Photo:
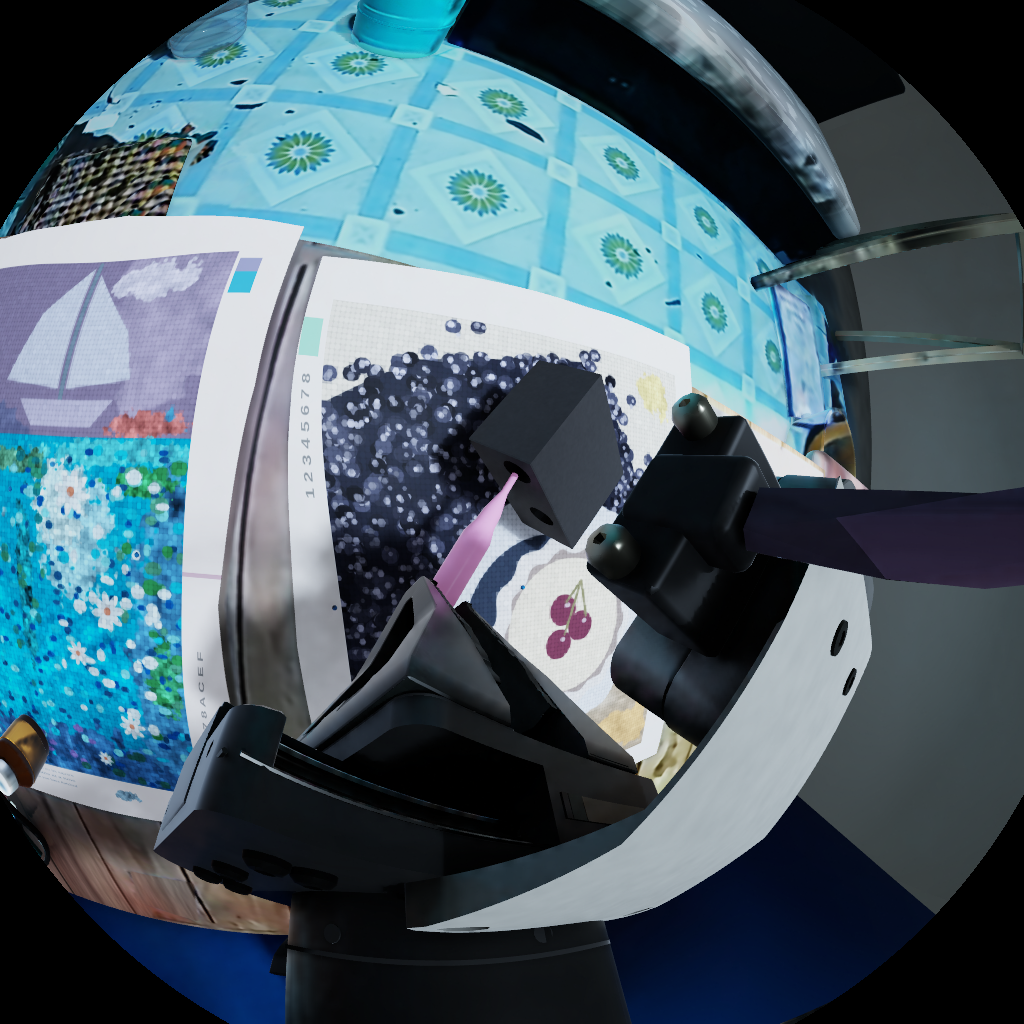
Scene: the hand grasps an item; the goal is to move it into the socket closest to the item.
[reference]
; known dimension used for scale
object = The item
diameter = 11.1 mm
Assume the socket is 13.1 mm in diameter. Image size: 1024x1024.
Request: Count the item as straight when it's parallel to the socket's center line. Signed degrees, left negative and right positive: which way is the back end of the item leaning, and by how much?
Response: +6°
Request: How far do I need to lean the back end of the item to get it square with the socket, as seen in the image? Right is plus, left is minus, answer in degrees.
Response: -6°
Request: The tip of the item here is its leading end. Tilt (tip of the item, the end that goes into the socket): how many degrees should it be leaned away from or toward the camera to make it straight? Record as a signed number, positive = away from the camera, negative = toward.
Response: -8°
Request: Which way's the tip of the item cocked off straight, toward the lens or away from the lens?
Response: Away
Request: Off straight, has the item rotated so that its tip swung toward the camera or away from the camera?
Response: Away from the camera
